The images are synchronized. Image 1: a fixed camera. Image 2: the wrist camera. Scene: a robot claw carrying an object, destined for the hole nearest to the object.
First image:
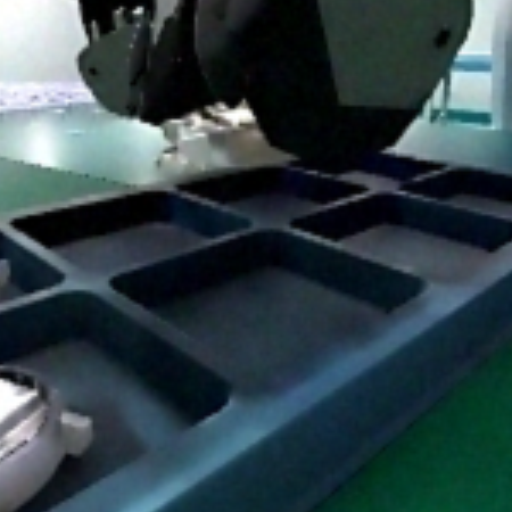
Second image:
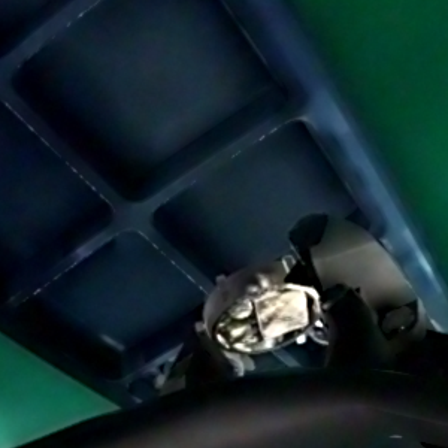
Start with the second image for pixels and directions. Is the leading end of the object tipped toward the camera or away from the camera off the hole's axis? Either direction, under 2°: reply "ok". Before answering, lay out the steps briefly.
Leading end at [259, 297]
10 mm back along its center line: [268, 322]
If it were straight, that would be at [266, 320]
The difference has a component of 3.1 px away from the camera
At about 2.12 px/mm, that's 3.1 / 2.12 = 1.5 mm
Its back end leans asin(1.5 / 10) = 9° that way, so its leading end points toward the camera
=> toward

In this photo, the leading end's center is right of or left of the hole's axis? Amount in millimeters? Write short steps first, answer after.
Leading end at [259, 297], hole at [267, 222]
Gap along the axis ≈ 33.8 mm
Pushed straight in, it lands at [238, 229]
Its miss has a component of 30.1 px left
Scale that way ≈ 2.82 px/mm
Offset = 30.1 / 2.82 = 10.7 mm
=> left, 10.7 mm
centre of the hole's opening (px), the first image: [269, 282]
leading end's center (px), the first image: [255, 147]
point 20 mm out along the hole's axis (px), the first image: [269, 209]
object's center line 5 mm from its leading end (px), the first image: [253, 129]
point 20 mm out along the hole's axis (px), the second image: [281, 259]
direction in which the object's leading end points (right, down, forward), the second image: [-0.31, -0.74, 0.60]
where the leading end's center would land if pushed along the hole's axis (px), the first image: [256, 267]

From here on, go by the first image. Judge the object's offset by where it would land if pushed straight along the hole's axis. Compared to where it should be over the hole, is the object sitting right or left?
left

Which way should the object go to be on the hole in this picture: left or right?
right
